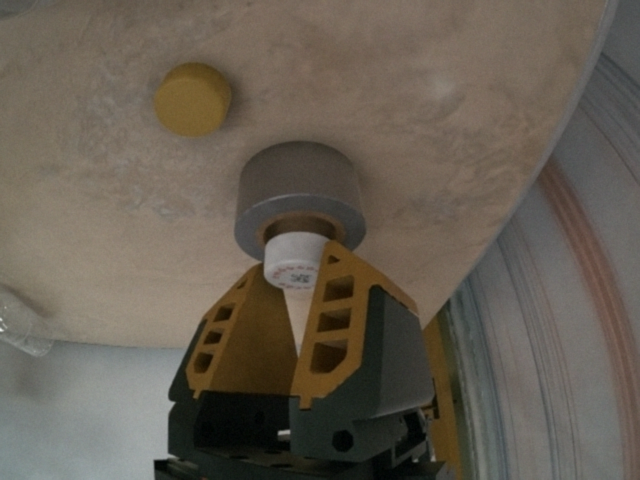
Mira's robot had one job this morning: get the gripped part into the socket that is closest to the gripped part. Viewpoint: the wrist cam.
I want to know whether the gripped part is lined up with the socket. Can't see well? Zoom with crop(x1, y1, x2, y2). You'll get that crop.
crop(230, 150, 390, 310)
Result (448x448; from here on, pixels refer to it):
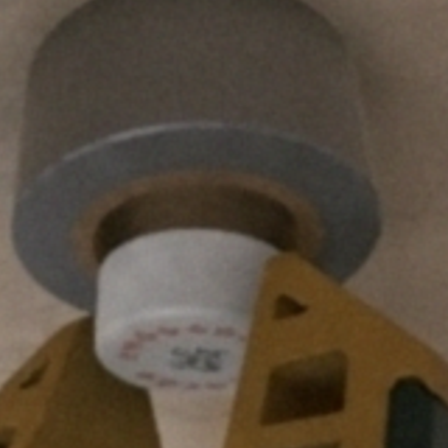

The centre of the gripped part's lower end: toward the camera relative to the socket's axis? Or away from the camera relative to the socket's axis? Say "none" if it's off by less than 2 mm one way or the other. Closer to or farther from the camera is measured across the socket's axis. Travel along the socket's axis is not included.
Toward

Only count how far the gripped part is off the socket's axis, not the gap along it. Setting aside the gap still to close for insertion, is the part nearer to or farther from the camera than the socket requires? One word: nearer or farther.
nearer

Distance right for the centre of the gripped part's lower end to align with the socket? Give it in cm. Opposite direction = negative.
0.00

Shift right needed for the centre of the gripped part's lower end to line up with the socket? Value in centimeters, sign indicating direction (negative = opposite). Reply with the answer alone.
0.00
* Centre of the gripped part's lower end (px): x=199, y=282
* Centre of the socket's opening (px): x=197, y=246
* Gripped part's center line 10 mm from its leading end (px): x=197, y=342
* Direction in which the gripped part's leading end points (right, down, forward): [0.00, -0.85, 0.52]
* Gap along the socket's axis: 0.89 cm
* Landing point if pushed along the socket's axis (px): x=197, y=233
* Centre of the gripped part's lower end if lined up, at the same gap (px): x=200, y=294
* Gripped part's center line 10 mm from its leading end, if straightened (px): x=202, y=341
